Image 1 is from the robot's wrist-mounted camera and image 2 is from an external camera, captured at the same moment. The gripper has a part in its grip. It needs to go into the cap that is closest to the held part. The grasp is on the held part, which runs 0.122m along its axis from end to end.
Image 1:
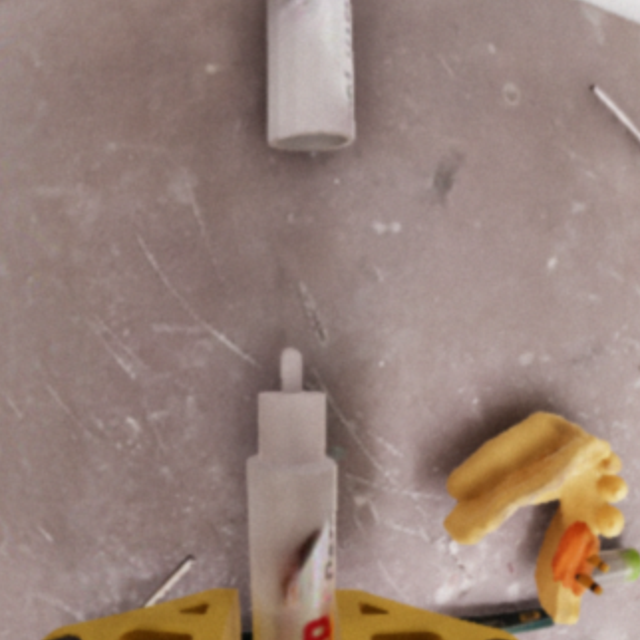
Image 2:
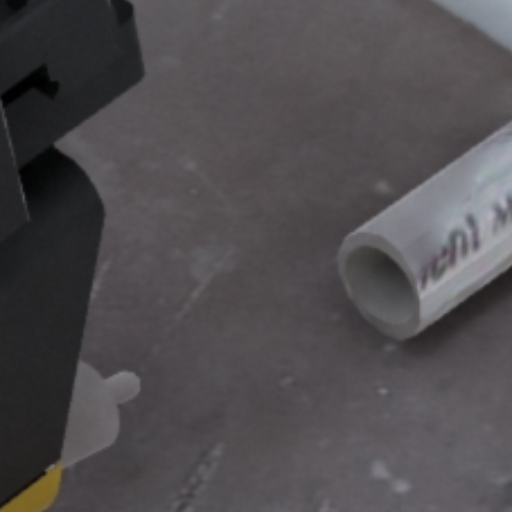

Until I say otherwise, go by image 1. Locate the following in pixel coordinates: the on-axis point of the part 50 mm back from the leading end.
[292, 622]
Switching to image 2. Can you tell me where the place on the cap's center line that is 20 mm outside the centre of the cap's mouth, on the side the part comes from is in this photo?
[258, 370]
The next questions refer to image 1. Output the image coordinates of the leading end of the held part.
[291, 347]
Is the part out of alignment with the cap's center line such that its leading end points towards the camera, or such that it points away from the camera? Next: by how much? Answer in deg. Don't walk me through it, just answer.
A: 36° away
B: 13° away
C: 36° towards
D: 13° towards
B
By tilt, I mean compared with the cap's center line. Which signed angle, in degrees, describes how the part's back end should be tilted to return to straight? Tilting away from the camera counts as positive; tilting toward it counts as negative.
+13°
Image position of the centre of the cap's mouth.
[311, 141]
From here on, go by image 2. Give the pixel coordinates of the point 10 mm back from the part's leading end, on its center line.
[72, 410]
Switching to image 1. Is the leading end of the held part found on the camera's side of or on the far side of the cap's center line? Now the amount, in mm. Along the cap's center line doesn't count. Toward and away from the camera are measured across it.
camera's side, 7 mm
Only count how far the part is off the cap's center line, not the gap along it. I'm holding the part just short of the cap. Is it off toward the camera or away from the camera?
It's off toward the camera.
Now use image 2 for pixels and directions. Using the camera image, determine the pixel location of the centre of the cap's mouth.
[380, 284]
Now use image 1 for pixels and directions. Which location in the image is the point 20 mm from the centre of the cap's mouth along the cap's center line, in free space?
[311, 253]
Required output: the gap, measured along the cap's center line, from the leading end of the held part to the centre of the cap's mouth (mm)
35 mm
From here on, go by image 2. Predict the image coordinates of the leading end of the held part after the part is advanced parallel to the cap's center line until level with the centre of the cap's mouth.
[355, 227]
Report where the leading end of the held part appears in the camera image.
[136, 380]
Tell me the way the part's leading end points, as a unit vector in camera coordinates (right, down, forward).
[0.68, -0.36, 0.64]
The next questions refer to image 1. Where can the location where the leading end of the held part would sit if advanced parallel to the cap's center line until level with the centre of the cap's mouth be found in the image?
[291, 131]
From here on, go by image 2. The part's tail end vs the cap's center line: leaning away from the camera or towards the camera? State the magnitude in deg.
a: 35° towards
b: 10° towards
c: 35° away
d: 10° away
b
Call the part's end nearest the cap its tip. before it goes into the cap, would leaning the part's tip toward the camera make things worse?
no
